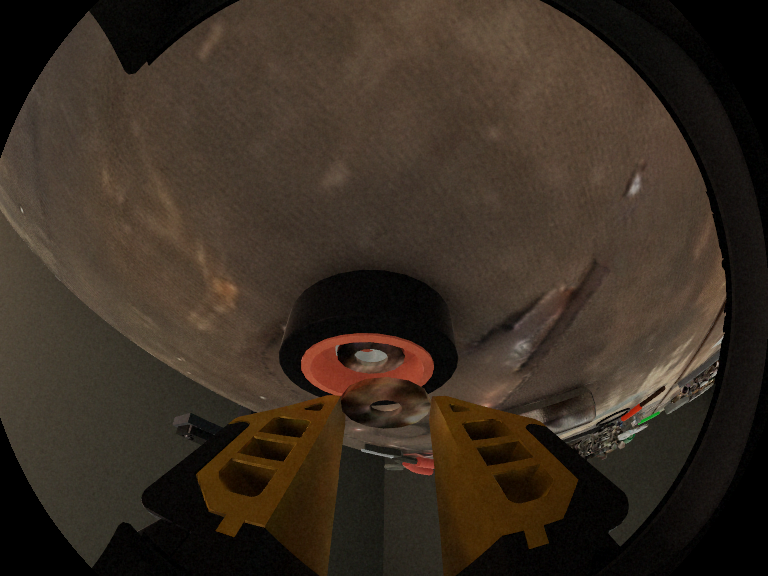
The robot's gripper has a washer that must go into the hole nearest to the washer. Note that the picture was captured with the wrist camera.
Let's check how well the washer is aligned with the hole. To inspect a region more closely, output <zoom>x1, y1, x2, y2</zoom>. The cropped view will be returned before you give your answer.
<zoom>180, 260, 470, 550</zoom>
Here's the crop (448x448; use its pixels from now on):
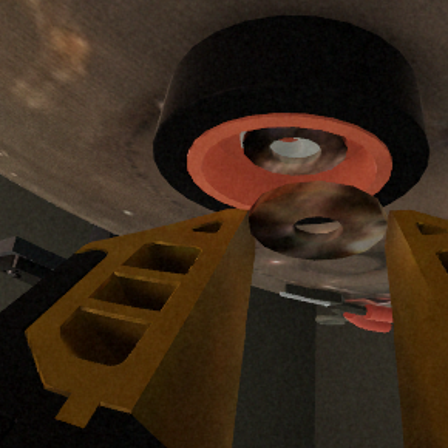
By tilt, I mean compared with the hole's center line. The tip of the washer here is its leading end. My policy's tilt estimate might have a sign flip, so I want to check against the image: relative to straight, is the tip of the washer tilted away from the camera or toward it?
The tip is tilted away from the camera.
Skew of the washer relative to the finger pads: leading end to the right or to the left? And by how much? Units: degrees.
Hard to tell from this view: probably between 23 deg left and 12 deg right. I'd look again from closer, or from another side.
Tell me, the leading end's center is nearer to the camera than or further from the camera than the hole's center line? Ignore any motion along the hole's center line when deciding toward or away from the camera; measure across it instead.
nearer
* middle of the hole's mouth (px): (287, 176)
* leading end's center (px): (317, 221)
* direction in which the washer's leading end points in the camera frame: [0.01, -0.56, 0.83]
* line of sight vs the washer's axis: 58 deg
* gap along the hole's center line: 14 mm
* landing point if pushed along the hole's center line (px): (318, 166)
